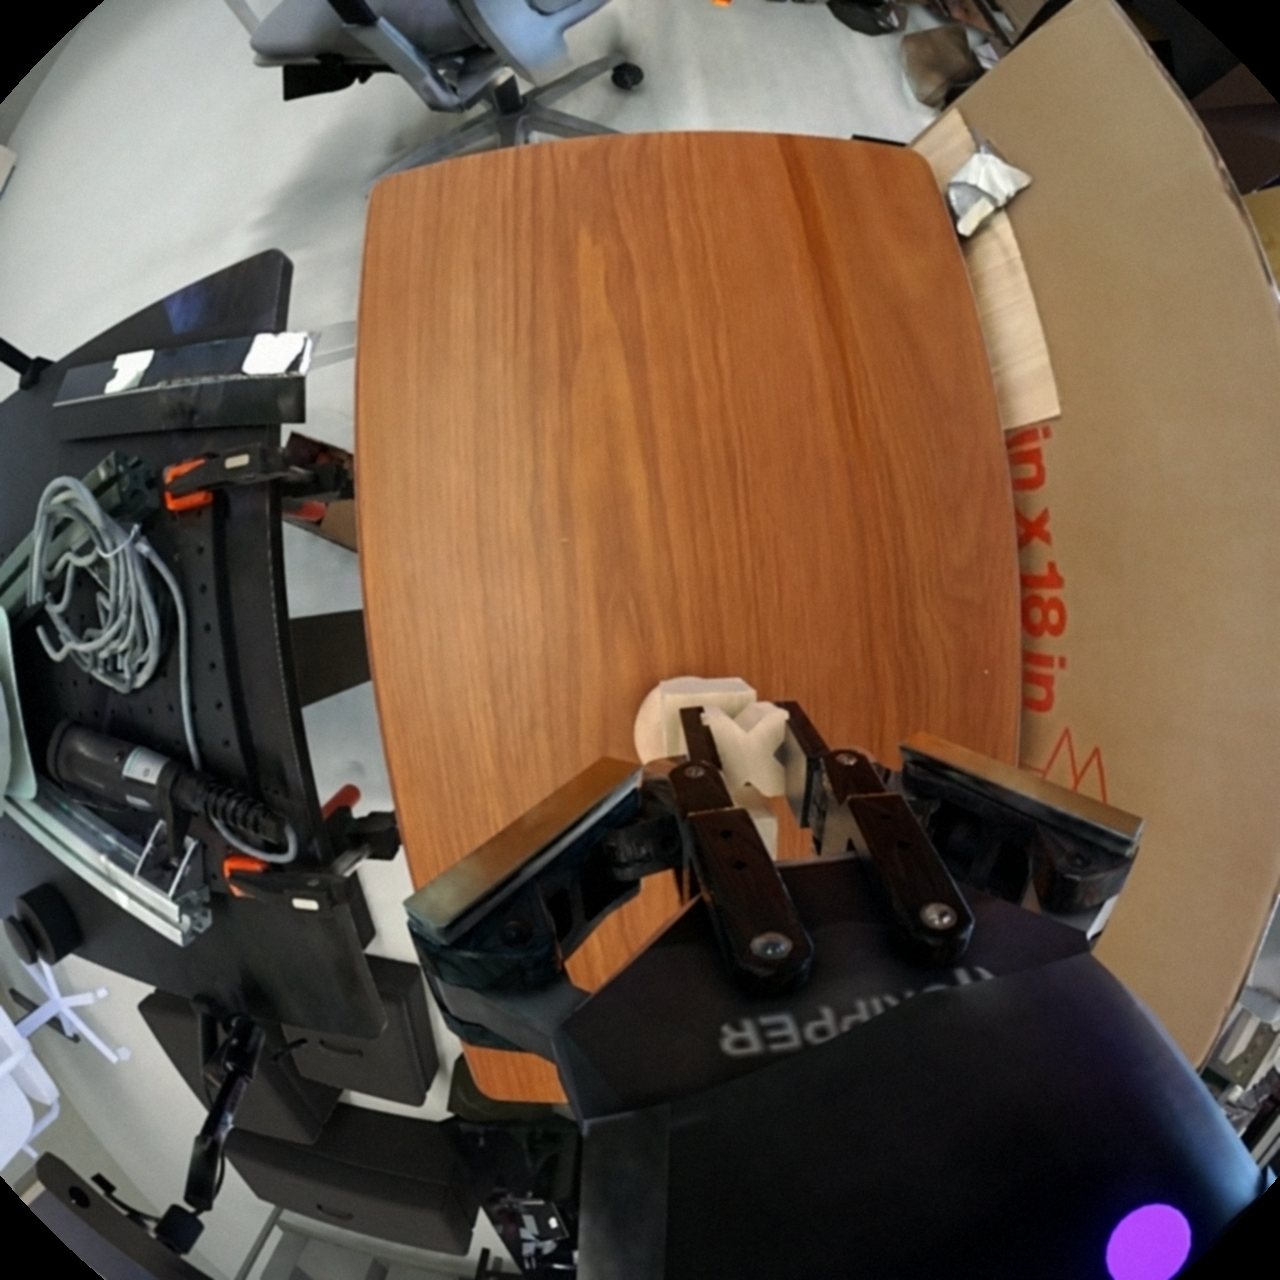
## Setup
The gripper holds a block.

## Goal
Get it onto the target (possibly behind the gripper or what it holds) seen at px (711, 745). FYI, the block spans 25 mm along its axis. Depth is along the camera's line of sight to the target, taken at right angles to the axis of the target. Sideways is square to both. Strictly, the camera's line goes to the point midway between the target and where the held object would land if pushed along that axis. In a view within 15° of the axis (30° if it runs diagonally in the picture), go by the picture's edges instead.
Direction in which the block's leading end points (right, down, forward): [-0.01, 0.00, 1.00]
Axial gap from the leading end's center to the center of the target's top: 2.4 mm

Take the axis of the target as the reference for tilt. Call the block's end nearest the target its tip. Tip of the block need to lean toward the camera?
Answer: Yes

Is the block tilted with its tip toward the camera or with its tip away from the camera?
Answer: It's tilted 4° with its tip away from the camera.

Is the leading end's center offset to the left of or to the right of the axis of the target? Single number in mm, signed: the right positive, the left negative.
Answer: 6.5

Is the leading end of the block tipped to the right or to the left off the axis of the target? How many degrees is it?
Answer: 3 degrees left
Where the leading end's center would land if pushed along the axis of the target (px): [731, 739]
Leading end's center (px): [732, 741]
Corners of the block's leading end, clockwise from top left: [693, 706], [768, 701], [770, 775], [696, 781]
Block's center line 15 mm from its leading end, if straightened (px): [740, 755]
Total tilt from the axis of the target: 5 degrees
